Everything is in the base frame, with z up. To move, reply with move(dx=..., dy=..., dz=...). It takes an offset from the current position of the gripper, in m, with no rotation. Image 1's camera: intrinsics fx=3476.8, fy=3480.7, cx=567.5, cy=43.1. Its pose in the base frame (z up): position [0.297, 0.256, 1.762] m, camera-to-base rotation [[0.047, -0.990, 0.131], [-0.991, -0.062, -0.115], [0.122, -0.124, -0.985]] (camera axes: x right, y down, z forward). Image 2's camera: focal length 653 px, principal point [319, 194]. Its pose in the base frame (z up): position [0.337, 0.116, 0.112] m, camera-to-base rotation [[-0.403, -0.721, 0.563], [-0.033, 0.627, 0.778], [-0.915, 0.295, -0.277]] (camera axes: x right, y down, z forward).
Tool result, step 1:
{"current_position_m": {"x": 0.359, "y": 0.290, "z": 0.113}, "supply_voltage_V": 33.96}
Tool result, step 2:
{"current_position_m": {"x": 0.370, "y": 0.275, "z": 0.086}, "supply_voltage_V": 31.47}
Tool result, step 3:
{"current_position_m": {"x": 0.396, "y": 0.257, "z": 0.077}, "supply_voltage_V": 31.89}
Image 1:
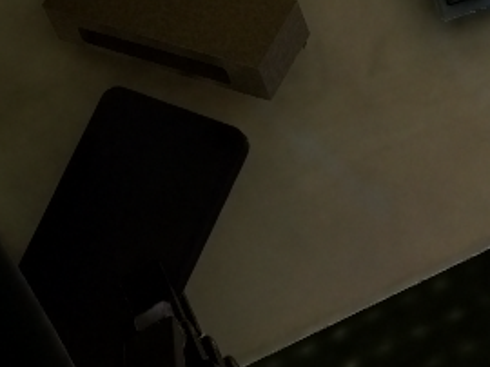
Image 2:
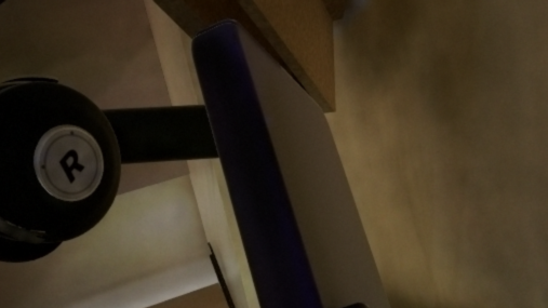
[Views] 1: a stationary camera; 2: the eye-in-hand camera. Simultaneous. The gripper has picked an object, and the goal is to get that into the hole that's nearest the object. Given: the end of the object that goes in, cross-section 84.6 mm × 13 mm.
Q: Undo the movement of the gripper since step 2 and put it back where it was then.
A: move(dx=-0.026, dy=0.018, dz=0.009)

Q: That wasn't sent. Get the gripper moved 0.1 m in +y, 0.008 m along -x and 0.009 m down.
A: move(dx=-0.008, dy=0.100, dz=-0.009)

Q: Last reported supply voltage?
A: 31.89 V
